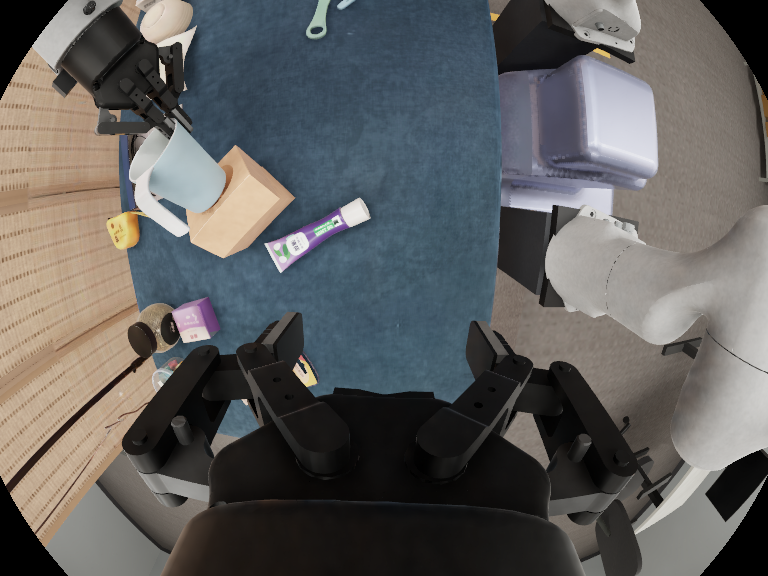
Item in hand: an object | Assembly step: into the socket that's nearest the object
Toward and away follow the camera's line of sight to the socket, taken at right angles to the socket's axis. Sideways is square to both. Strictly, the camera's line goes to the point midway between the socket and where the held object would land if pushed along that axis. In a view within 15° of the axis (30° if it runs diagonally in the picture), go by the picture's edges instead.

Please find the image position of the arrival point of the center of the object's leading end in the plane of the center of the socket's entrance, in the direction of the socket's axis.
(212, 193)
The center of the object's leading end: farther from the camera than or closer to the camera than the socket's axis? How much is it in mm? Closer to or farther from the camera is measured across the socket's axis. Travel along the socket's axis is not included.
Hard to tell from this view: probably between 12 mm closer and 2 mm farther. A closer look or another angle would help.
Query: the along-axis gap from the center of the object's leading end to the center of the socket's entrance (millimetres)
8
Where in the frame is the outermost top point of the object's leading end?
(222, 170)
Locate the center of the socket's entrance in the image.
(214, 187)
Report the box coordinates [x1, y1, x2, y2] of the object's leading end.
[190, 169, 226, 213]
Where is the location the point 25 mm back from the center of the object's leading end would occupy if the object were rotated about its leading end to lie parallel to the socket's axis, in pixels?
(193, 181)
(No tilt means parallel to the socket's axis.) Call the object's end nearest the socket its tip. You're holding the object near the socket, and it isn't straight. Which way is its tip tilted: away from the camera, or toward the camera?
away
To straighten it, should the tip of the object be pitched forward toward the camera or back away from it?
The tip should be pitched forward toward the camera.
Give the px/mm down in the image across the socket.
0.8
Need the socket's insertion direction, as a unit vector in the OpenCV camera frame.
[0.36, 0.28, 0.89]
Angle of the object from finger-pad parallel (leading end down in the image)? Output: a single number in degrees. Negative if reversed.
-4
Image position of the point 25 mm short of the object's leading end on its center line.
(194, 181)
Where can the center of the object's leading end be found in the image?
(207, 190)
